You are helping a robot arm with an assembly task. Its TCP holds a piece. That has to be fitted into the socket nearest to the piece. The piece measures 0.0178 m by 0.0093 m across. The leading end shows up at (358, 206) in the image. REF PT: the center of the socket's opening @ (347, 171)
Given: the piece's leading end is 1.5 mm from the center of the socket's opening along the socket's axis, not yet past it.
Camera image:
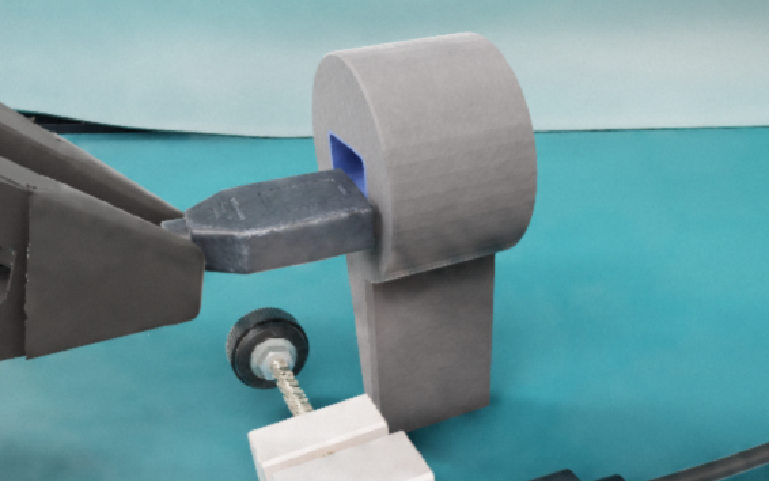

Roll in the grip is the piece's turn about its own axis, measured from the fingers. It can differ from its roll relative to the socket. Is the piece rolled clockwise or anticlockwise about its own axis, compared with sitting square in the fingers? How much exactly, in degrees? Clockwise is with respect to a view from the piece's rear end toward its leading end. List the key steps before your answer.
Across its leading end, its midline runs from (358, 184) to (359, 228)
Square in the fingers, that would run from (356, 182) to (360, 230)
So it's rolled about 11° clockwise
Answer: 11° clockwise

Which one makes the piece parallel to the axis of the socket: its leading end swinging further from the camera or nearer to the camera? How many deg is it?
1° nearer

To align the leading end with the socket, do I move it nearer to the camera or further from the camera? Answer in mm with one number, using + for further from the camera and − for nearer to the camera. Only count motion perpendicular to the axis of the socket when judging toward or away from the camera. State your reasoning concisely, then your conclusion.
Leading end at (358, 206), socket at (347, 171)
Gap along the axis ≈ 1.5 mm
Pushed straight in, it lands at (366, 205)
Its miss has a component of 11.3 px nearer to the camera
Scale that way ≈ 1.57 px/mm
Offset = 11.3 / 1.57 = 7.2 mm
Answer: 7.2

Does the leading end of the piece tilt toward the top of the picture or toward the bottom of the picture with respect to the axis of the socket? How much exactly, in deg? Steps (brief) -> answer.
Leading end at (358, 206)
30 mm back along its center line: (193, 239)
If it were straight, that would be at (193, 242)
The difference has a component of 3.5 px toward the top of the picture
At about 5.9 px/mm, that's 3.5 / 5.9 = 0.6 mm
Its rear end leans asin(0.6 / 30) = 1° that way, so its leading end points toward the bottom of the picture
Answer: 1° down

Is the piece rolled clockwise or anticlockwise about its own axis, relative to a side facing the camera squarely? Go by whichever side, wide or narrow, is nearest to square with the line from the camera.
clockwise

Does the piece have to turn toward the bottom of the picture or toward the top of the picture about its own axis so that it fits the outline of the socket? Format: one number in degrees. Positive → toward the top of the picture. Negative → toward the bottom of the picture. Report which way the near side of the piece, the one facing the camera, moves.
7

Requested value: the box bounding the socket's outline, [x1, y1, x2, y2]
[329, 131, 367, 213]

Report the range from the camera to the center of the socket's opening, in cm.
14.4 cm

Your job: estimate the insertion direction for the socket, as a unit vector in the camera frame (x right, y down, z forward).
[0.92, -0.23, 0.32]

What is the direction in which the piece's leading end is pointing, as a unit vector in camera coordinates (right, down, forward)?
[0.92, -0.21, 0.33]

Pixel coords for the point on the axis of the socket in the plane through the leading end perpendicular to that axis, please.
(340, 172)

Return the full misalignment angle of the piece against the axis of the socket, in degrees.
1
